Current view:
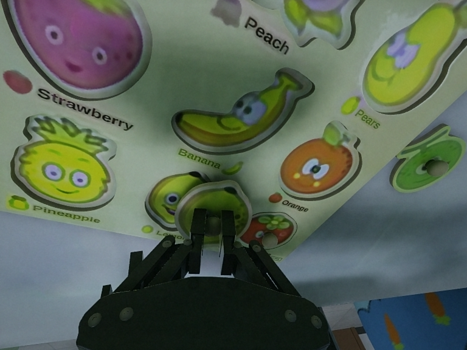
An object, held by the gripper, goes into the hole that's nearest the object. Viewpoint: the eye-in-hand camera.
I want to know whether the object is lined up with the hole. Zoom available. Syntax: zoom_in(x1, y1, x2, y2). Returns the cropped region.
zoom_in(100, 90, 330, 320)
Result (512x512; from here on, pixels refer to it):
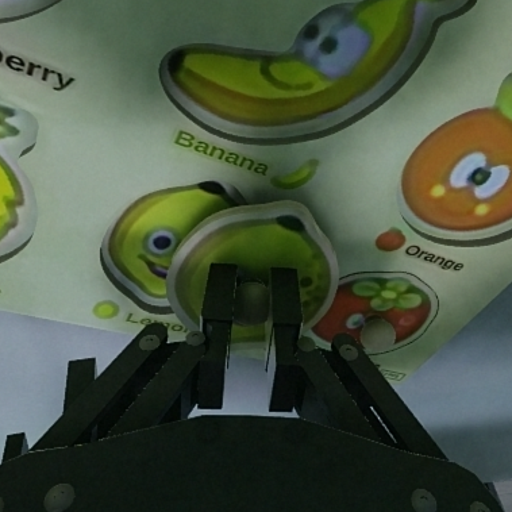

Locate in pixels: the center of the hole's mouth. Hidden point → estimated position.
[188, 255]

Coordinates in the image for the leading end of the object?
[253, 278]

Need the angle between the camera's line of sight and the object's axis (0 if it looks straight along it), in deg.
40.8

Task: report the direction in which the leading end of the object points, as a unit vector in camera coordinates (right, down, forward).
[-0.05, -0.51, 0.86]

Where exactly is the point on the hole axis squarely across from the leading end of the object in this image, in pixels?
[187, 282]

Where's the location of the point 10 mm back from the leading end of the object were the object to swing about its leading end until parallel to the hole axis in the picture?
[256, 305]

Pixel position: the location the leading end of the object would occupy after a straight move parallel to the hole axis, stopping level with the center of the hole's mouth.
[250, 251]

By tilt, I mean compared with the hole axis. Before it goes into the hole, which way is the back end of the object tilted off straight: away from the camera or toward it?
The back end is tilted 6.9° toward the camera.

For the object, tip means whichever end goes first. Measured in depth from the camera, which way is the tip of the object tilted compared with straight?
Away from the camera

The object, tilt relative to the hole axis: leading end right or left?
Right

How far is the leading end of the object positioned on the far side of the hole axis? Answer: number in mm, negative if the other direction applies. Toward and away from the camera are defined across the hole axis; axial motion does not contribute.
+0.1
